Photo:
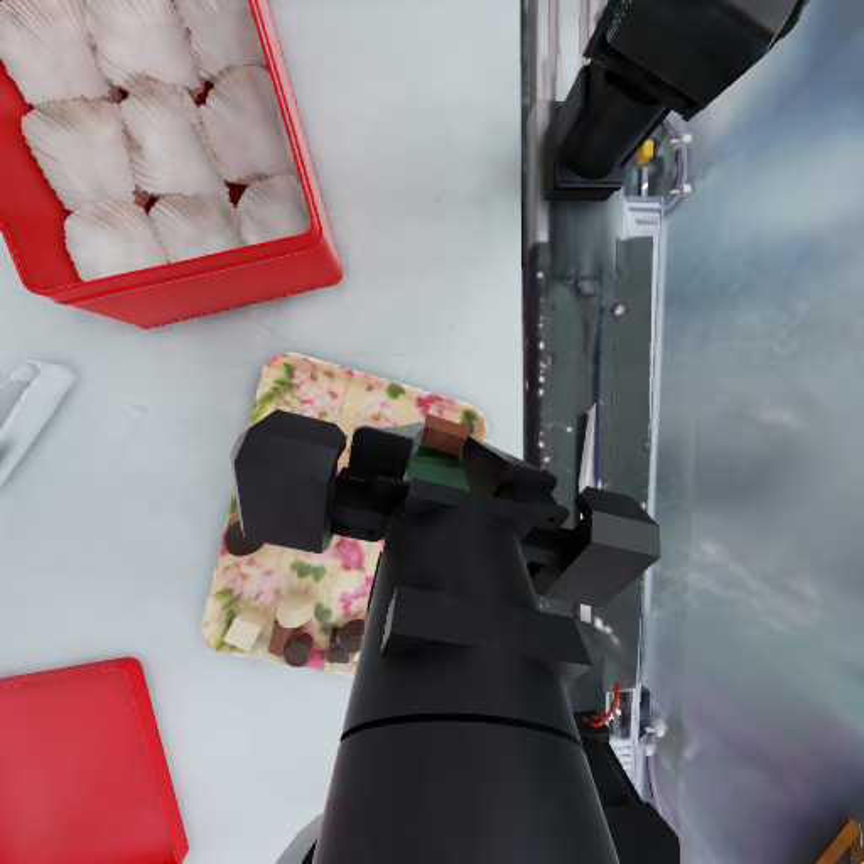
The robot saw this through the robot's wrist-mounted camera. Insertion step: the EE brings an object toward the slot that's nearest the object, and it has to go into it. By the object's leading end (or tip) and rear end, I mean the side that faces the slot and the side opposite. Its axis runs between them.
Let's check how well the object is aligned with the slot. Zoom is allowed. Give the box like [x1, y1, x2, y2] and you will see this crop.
[360, 350, 530, 520]
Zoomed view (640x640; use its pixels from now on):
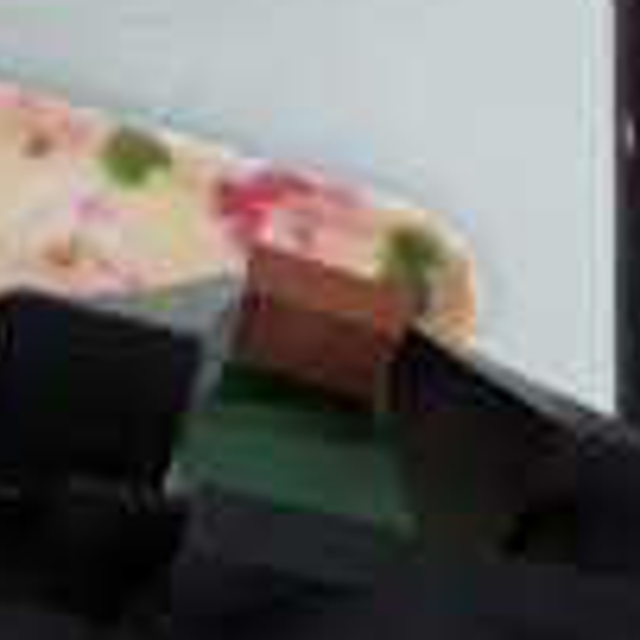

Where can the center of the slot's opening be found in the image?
(296, 388)

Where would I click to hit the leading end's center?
(300, 362)

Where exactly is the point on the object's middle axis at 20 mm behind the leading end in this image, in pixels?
(328, 288)

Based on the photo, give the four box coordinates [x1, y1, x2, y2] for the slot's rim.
[213, 361, 378, 416]

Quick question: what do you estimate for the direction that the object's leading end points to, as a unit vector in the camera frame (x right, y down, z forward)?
[-0.26, 0.77, 0.58]

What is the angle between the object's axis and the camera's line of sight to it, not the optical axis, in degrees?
52°

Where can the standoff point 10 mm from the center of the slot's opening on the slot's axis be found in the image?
(303, 348)

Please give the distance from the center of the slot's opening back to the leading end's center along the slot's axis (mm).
6.9 mm

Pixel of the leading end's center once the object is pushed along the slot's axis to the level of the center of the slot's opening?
(296, 389)

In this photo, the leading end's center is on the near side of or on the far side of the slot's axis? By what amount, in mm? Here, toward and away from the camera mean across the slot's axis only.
Hard to tell from this view: probably between 10.0 mm to the near side and 2.0 mm to the far side. A closer look or another angle would help.

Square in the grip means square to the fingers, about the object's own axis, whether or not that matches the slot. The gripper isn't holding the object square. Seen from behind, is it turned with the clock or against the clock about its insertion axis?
It's turned with the clock.

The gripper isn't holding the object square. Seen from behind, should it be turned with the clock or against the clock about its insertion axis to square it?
It should be turned against the clock.

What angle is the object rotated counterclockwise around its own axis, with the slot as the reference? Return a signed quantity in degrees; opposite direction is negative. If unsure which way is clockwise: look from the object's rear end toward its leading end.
-9

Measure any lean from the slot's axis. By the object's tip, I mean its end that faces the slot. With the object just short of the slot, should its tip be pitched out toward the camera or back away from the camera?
Out toward the camera

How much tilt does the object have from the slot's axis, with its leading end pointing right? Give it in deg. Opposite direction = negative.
-8
